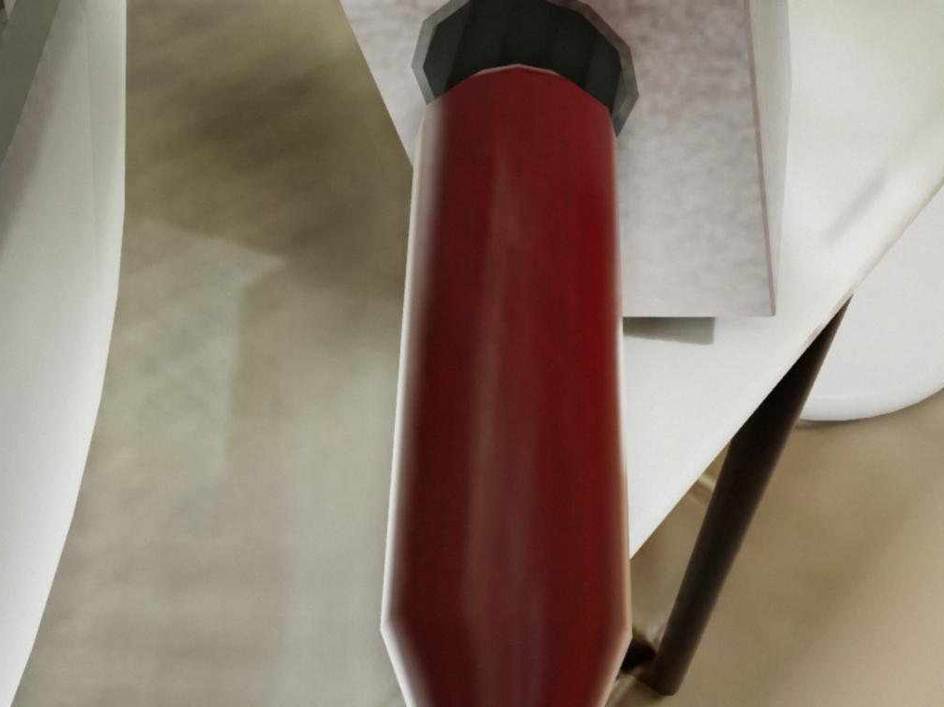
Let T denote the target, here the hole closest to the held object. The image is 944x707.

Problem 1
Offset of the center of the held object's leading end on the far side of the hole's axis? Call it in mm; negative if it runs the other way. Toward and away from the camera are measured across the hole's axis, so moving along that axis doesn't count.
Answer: 2.6
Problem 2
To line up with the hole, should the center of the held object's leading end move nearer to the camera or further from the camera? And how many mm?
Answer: Nearer, 2.6 mm
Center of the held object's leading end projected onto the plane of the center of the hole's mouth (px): [519, 98]
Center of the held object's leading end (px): [516, 109]
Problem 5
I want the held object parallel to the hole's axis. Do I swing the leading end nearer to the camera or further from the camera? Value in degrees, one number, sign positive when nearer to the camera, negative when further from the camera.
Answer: -6
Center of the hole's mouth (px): [523, 80]
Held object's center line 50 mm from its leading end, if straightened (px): [401, 536]
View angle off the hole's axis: 43°
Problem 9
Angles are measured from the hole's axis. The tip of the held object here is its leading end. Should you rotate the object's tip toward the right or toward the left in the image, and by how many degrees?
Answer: Toward the right, 11°
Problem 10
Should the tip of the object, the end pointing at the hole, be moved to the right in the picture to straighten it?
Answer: Yes
